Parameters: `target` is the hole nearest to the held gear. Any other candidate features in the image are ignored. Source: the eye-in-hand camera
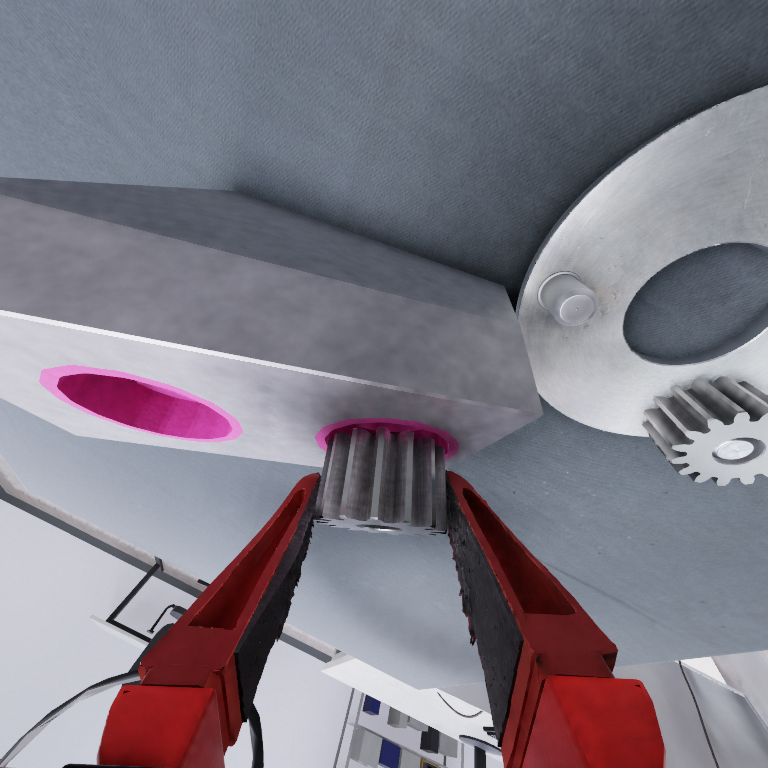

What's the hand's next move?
It's lined up and straight, so push it straight in.

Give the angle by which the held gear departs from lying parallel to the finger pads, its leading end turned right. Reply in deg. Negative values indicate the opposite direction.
2

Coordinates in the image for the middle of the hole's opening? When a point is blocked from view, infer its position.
(386, 447)

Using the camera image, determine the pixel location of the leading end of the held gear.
(386, 450)

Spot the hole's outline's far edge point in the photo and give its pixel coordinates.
(385, 464)

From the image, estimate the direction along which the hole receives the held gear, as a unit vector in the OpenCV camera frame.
[0.06, -0.85, 0.53]

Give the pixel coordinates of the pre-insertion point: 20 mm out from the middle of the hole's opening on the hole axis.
(382, 506)

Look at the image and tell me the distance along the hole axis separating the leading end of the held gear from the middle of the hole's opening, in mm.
1.0 mm

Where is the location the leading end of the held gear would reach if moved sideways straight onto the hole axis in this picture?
(386, 450)

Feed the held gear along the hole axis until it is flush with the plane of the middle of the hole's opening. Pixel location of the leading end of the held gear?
(386, 447)
